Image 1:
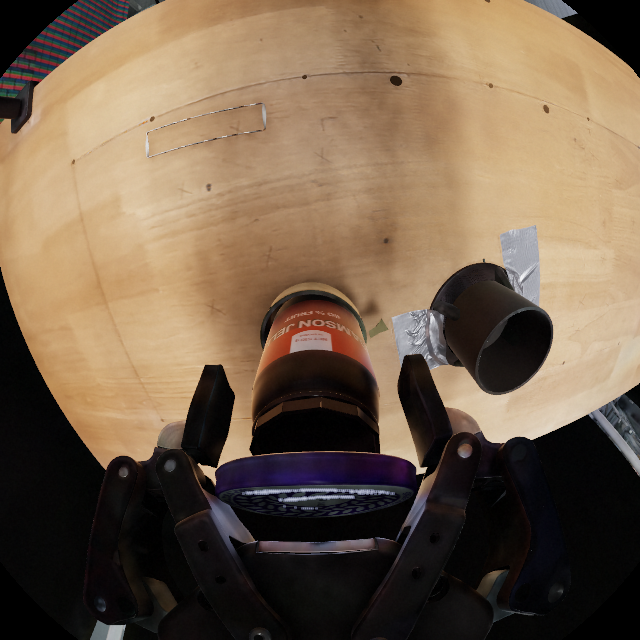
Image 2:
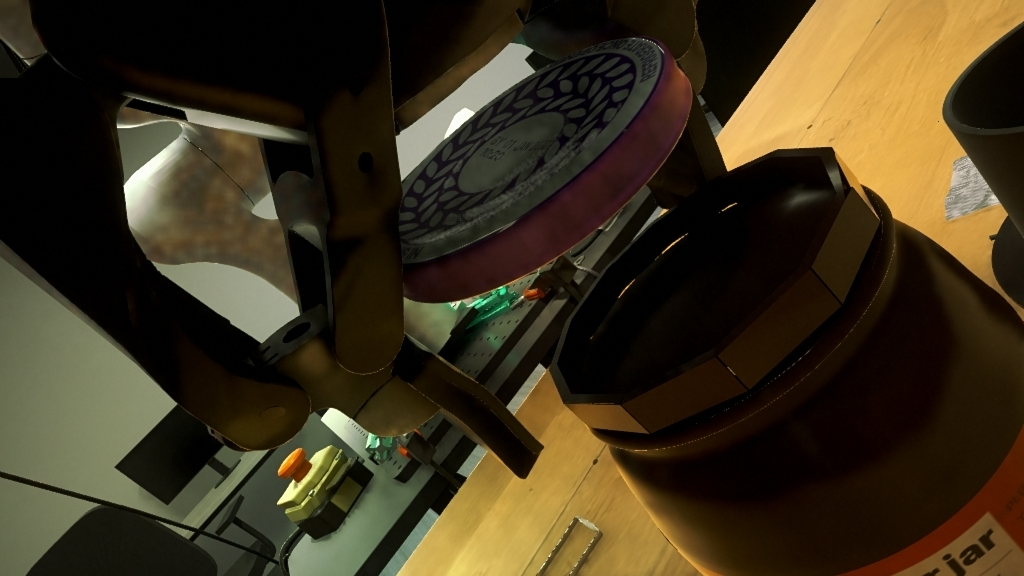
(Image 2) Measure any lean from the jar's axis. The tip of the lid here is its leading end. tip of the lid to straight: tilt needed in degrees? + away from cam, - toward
-16°
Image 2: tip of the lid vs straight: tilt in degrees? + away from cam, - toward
+16°
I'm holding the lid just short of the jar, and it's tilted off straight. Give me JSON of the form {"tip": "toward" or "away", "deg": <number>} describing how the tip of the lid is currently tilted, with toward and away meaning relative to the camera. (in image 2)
{"tip": "away", "deg": 16}
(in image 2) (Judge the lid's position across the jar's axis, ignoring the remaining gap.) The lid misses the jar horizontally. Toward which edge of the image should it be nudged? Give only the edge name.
right
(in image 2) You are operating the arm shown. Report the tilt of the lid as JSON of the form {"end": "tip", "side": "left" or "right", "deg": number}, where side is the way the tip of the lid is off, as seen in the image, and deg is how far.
{"end": "tip", "side": "left", "deg": 9}
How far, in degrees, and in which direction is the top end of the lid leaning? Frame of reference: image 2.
9° to the right
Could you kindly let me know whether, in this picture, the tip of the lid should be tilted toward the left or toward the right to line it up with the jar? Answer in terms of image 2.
The tip should be tilted toward the right.
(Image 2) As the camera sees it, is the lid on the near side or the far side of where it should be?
the far side
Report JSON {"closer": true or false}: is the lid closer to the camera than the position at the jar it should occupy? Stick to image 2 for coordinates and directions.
{"closer": false}
